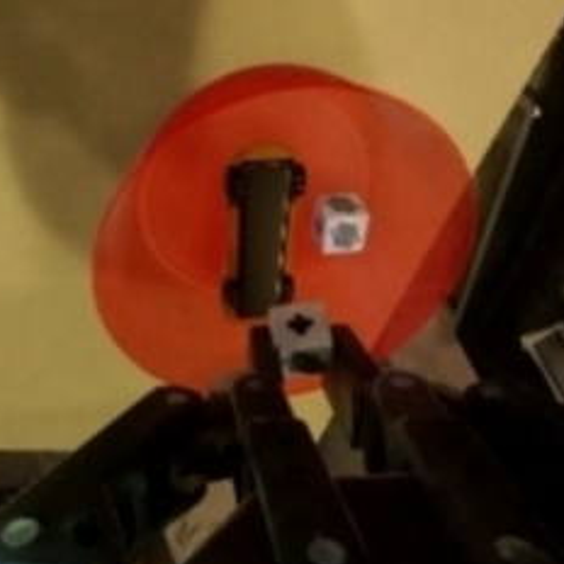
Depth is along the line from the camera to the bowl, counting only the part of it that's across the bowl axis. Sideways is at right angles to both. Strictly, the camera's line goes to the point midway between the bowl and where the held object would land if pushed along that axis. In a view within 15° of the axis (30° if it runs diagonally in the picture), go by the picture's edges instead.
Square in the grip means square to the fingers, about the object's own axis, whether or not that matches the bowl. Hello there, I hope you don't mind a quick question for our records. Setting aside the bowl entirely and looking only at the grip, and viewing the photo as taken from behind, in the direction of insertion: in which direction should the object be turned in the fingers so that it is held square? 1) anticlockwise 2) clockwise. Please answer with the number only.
2
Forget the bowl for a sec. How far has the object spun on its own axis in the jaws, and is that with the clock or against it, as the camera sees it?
9 degrees against the clock
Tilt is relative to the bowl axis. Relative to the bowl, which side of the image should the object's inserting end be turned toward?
Left
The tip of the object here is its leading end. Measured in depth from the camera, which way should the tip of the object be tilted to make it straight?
Away from the camera
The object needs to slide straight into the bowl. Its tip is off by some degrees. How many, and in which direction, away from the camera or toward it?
8 degrees, toward the camera.
